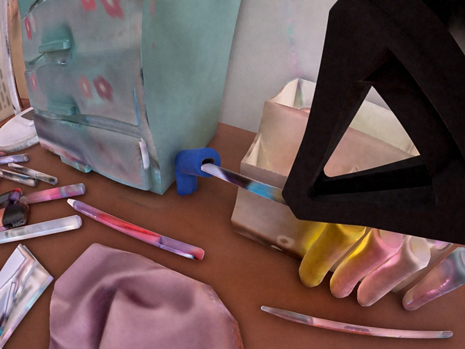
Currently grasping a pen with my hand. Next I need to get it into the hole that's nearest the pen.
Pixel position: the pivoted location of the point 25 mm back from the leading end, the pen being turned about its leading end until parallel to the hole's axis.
(224, 167)

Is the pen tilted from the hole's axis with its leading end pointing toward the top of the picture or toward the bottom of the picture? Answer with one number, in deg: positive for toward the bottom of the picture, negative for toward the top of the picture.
-10.4

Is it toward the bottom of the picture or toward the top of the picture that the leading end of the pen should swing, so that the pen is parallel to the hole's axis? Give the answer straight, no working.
down

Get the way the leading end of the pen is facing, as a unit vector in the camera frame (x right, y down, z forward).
[-0.68, -0.25, 0.69]

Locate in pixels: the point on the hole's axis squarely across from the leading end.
(209, 162)

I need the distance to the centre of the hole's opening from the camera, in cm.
14.8 cm

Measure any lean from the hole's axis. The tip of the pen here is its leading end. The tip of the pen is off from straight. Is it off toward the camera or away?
toward

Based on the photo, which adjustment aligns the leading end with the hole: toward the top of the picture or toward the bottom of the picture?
up

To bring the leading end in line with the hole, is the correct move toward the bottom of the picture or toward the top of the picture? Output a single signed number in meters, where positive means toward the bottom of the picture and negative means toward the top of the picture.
-0.003

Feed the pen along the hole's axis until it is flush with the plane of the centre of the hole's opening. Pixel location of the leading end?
(203, 166)

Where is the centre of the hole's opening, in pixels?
(208, 162)

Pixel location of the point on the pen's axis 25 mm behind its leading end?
(230, 175)

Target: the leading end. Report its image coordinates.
(204, 166)

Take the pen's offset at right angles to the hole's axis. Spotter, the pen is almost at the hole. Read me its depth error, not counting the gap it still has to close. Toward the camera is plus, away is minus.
+3 mm
